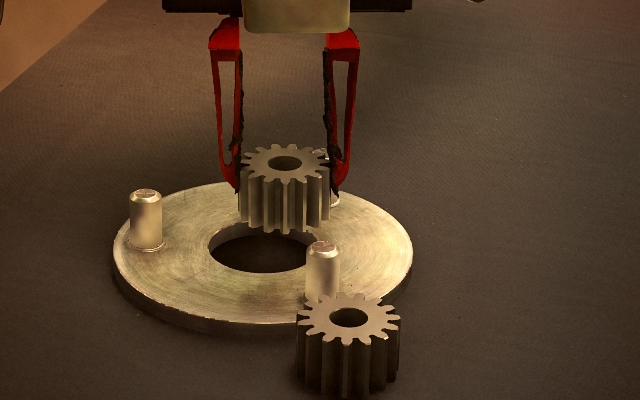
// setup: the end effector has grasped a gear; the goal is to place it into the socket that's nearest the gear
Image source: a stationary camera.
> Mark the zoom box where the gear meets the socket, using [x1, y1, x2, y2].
[140, 100, 370, 330]
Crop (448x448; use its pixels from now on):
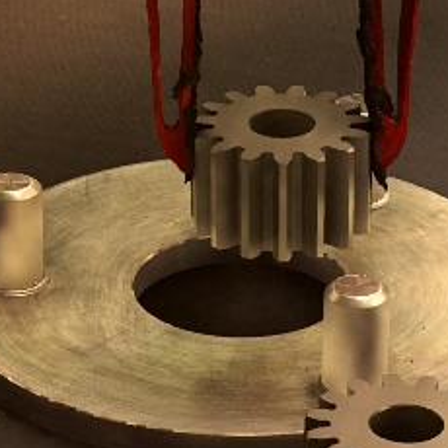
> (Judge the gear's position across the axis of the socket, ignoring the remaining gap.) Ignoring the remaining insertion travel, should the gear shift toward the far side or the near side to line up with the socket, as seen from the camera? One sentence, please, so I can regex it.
It should shift toward the near side.
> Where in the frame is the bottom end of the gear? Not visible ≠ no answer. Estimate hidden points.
(281, 220)
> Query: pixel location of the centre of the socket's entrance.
(240, 283)
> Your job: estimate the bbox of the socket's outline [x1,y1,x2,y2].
[132, 233, 347, 336]
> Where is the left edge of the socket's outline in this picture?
(132, 282)
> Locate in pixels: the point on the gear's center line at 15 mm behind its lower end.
(281, 162)
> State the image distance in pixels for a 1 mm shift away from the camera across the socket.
2.0
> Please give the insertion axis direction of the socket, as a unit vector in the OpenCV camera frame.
[-0.03, 0.89, 0.45]
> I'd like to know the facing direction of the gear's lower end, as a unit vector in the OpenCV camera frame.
[-0.01, 0.89, 0.45]
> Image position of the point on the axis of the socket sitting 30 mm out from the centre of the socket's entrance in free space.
(242, 169)
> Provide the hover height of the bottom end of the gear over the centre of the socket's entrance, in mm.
15.1
